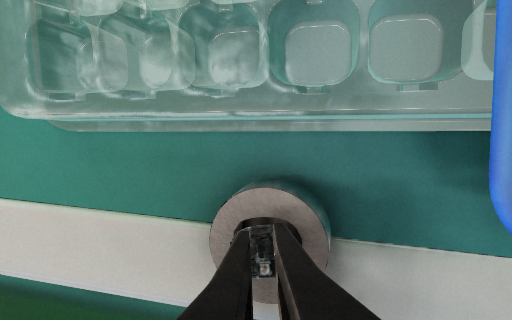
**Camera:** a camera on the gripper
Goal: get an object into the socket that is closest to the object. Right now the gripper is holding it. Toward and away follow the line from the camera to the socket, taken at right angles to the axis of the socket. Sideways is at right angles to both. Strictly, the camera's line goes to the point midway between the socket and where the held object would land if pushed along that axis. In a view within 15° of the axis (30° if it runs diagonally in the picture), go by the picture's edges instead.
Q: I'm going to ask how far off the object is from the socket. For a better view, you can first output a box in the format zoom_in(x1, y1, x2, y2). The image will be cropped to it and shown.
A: zoom_in(190, 170, 340, 320)
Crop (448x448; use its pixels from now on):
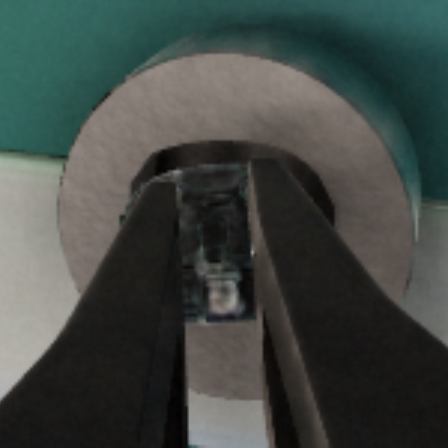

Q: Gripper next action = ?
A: Tilt the object's rear end 15.8 degrees to the left, pivoting on its leading end. Then slide it straight in.

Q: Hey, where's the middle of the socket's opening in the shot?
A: (228, 229)

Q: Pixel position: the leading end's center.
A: (218, 243)

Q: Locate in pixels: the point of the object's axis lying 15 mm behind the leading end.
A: (223, 313)

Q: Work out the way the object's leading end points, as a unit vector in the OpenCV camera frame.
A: [-0.02, -0.25, 0.97]

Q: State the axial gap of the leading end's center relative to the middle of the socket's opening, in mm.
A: 4

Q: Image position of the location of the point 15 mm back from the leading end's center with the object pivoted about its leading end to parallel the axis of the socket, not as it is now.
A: (188, 296)

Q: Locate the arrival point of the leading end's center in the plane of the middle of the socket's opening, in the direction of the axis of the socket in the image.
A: (225, 231)

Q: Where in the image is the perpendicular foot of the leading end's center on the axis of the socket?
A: (221, 242)
